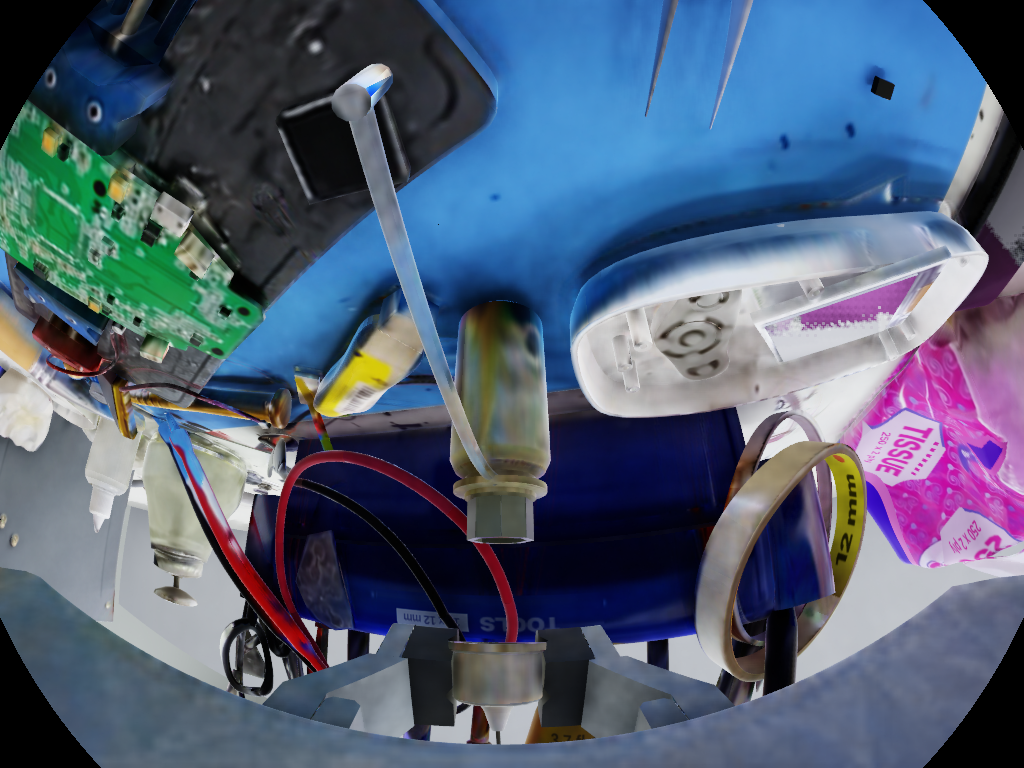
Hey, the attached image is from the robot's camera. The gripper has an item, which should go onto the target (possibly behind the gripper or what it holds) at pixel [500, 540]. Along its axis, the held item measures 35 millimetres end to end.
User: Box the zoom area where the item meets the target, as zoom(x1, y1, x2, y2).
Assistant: zoom(320, 468, 620, 768)
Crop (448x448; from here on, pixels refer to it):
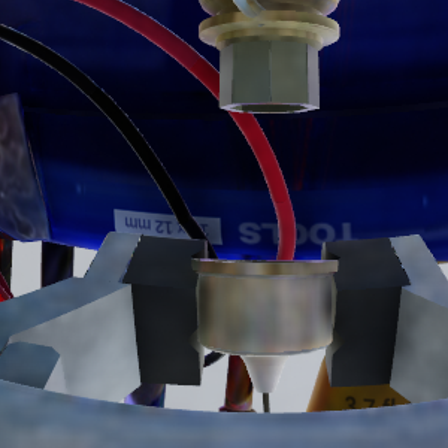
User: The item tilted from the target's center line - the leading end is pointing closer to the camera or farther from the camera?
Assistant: Farther
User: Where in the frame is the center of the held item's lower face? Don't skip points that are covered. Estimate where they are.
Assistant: (264, 261)
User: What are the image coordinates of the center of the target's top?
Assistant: (269, 108)
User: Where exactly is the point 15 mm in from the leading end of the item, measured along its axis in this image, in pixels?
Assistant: (265, 363)
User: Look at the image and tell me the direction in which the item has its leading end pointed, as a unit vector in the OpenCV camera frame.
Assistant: [-0.01, -0.80, 0.60]
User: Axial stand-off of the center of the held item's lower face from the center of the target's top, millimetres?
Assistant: 22 mm
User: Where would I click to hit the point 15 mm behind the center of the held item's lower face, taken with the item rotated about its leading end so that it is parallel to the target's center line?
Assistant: (266, 360)
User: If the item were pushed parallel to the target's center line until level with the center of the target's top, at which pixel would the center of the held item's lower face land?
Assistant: (263, 109)
